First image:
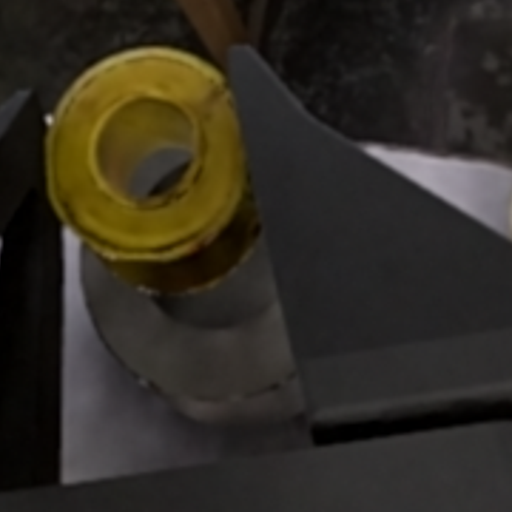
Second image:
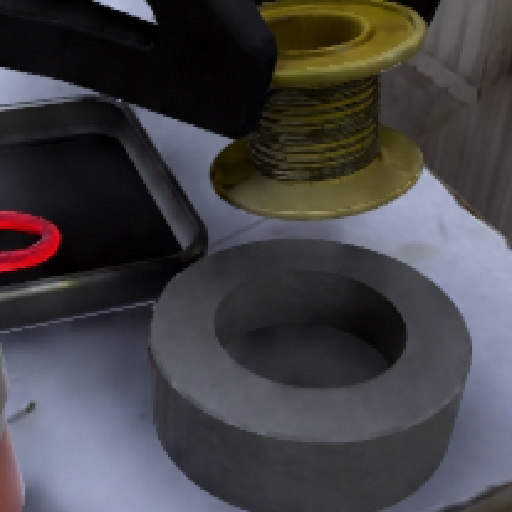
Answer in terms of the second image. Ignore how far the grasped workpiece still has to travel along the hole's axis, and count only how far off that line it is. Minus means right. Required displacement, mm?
-1.7 mm

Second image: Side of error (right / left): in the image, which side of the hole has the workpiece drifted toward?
Left

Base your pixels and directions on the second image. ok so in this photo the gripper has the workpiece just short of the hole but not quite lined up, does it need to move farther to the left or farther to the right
farther to the right

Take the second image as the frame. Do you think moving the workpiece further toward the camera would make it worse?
No

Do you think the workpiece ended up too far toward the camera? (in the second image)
No

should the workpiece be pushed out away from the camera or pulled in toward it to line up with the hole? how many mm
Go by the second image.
pulled in toward the camera, 2.3 mm

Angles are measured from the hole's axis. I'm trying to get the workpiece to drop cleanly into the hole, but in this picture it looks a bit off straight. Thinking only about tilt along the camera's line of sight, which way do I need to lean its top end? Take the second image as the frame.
Toward the camera

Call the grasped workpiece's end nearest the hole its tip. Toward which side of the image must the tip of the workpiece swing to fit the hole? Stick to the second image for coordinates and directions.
Left

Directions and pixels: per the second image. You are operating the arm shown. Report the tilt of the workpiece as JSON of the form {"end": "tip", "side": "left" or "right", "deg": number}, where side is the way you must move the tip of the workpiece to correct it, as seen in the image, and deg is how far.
{"end": "tip", "side": "left", "deg": 7.7}

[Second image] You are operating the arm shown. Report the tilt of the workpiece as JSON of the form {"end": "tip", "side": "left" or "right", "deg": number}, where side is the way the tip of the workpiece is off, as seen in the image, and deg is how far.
{"end": "tip", "side": "right", "deg": 7.7}
